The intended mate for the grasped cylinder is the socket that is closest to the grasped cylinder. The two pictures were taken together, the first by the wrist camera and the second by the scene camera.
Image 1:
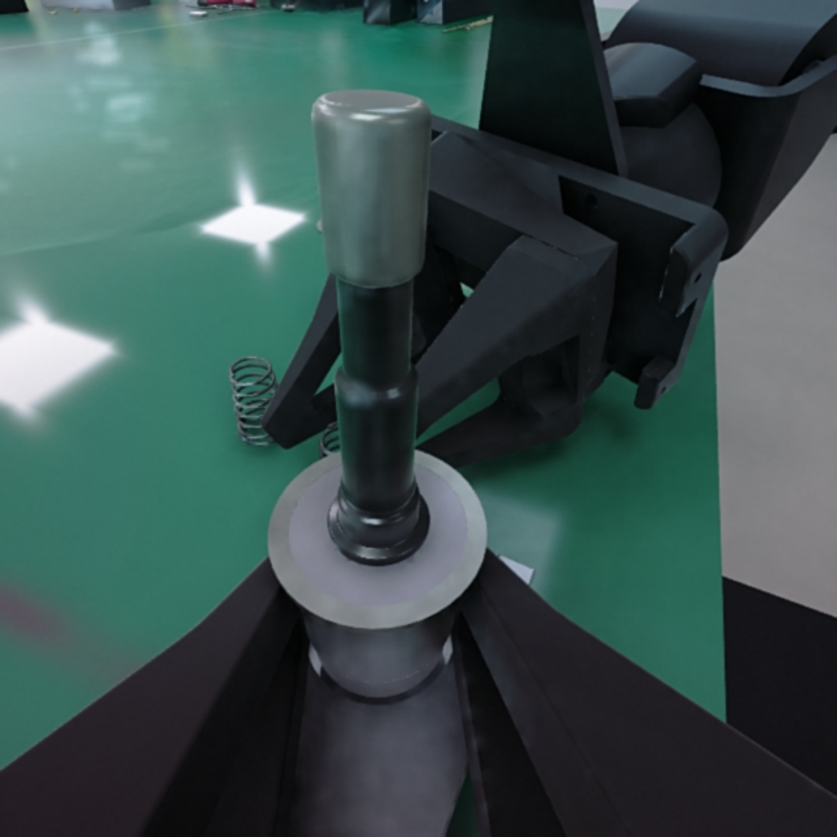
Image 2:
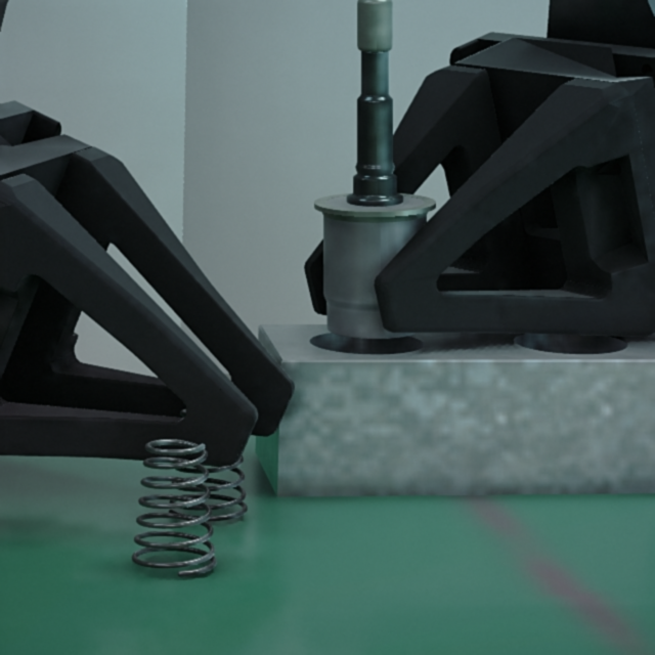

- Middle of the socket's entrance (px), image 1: (381, 621)
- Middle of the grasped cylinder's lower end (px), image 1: (380, 626)
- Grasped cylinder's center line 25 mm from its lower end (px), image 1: (379, 551)
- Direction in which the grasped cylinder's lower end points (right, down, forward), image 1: [-0.04, 0.74, 0.67]
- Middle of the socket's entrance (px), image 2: (367, 342)
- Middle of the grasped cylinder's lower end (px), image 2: (374, 328)
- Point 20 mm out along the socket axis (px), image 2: (369, 264)
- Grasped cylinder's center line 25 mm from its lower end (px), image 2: (375, 231)
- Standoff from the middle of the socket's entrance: 3.3 mm
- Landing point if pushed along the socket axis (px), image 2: (374, 341)
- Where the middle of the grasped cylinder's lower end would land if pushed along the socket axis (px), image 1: (381, 633)

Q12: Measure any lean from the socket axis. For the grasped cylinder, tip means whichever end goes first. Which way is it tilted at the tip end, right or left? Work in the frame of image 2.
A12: right

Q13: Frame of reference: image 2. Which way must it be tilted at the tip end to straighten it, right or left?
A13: left

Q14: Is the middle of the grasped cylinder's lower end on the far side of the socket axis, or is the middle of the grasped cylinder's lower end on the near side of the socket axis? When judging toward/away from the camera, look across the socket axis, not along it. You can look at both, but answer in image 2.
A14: Far side

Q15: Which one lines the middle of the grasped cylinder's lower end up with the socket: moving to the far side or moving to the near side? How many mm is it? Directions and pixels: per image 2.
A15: Near side, 1.5 mm

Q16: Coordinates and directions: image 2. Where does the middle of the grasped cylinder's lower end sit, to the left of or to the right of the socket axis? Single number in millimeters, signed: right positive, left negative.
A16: 1.9

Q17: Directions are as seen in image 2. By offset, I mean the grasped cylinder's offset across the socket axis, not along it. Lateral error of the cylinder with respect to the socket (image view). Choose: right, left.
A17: Right

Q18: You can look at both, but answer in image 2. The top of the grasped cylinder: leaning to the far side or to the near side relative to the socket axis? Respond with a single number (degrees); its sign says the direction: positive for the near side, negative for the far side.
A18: 1

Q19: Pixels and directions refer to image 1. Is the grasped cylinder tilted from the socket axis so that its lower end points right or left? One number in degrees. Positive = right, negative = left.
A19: -1
